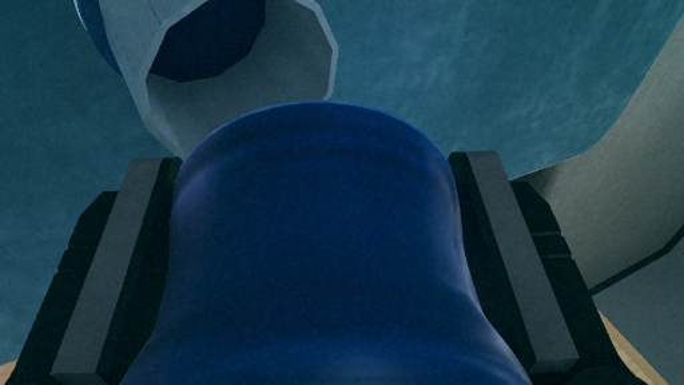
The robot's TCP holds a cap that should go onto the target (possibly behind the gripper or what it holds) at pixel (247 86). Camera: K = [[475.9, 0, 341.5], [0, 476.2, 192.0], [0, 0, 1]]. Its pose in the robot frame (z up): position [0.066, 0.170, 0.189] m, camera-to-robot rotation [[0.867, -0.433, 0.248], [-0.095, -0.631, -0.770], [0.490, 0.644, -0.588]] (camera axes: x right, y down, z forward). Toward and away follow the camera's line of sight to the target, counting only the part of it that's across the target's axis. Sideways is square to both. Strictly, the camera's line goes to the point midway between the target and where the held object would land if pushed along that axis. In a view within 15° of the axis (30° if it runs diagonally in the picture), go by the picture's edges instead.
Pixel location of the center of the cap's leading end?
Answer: (317, 212)
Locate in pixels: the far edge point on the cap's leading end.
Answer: (357, 279)
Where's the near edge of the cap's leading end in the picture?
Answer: (255, 109)
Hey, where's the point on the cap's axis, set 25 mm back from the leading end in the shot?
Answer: (322, 353)
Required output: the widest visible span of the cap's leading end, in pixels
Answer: 280 px
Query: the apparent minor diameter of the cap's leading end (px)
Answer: 185 px
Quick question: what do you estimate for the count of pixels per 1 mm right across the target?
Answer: 5.1
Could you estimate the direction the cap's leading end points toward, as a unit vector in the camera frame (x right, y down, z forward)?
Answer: [-0.06, -0.74, 0.67]
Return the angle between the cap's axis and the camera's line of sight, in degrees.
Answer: 50 deg
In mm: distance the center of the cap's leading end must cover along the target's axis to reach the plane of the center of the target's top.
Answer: 29 mm
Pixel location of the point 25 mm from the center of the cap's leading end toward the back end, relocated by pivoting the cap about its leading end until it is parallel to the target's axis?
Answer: (399, 331)
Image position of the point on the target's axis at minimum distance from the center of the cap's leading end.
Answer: (315, 180)
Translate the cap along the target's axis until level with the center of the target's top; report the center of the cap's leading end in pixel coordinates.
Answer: (253, 118)
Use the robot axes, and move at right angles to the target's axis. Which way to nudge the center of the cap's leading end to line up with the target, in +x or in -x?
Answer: +x
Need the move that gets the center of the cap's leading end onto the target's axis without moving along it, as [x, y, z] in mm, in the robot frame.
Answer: [0.9, 7.9, 0.0]
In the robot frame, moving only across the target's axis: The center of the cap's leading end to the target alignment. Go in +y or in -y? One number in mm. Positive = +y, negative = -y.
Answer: 8
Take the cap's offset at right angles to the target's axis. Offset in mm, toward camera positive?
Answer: -7 mm
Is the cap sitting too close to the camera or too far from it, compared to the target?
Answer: Too far
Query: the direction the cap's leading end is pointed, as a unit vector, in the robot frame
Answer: [0.43, -0.05, -0.90]
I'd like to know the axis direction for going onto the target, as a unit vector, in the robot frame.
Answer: [0.00, 0.00, -1.00]
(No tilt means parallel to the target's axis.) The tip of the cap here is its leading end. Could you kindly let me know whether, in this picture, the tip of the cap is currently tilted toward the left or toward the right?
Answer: The tip is tilted toward the right.
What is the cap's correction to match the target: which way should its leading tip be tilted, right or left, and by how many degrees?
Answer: Left, 24 degrees
